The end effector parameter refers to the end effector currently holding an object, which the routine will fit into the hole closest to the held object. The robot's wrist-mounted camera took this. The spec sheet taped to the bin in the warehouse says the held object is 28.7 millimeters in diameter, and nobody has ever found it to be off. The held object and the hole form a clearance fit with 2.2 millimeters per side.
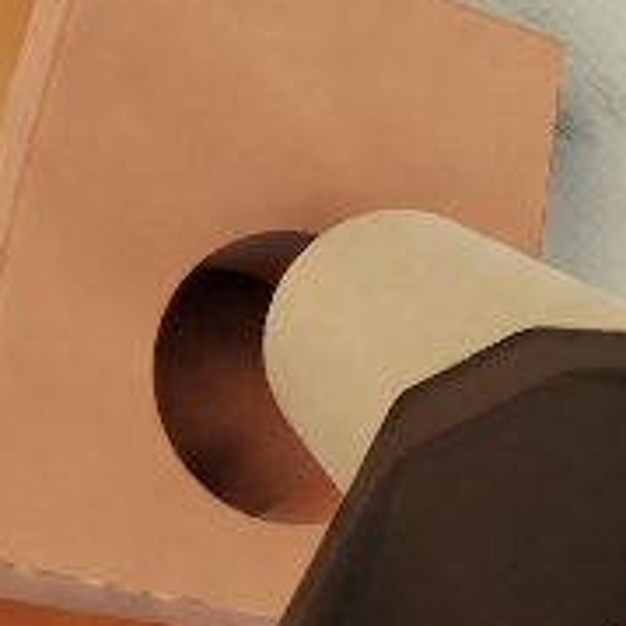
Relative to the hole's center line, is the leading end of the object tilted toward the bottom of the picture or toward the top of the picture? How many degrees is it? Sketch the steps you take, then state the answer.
Leading end at (394, 340)
10 mm back along its center line: (424, 365)
If it were straight, that would be at (436, 329)
The difference has a component of 31.5 px toward the bottom of the picture
At about 9.93 px/mm, that's 31.5 / 9.93 = 3.2 mm
Its tail end leans asin(3.2 / 10) = 19° that way, so its leading end points toward the top of the picture
So: Up, 19 degrees
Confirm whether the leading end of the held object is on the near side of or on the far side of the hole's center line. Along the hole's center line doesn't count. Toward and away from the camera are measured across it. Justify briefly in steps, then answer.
Leading end at (394, 340), hole at (296, 377)
Gap along the axis ≈ 9.6 mm
Pushed straight in, it lands at (358, 349)
Its miss has a component of 66.3 px to the far side
Scale that way ≈ 8.15 px/mm
Offset = 66.3 / 8.15 = 8.1 mm
So: Far side
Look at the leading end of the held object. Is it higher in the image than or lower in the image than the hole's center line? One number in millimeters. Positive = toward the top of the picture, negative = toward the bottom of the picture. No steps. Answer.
+1.5
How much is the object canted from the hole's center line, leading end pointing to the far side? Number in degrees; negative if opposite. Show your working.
Leading end at (394, 340)
10 mm back along its center line: (424, 365)
If it were straight, that would be at (436, 329)
The difference has a component of 17.9 px to the near side
At about 8.8 px/mm, that's 17.9 / 8.8 = 2.0 mm
Its tail end leans asin(2.0 / 10) = 12° that way, so its leading end points to the far side
So: +12
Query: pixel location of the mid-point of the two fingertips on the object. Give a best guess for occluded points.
(596, 505)
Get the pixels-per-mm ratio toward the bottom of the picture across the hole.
9.0
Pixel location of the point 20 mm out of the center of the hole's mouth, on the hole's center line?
(371, 360)
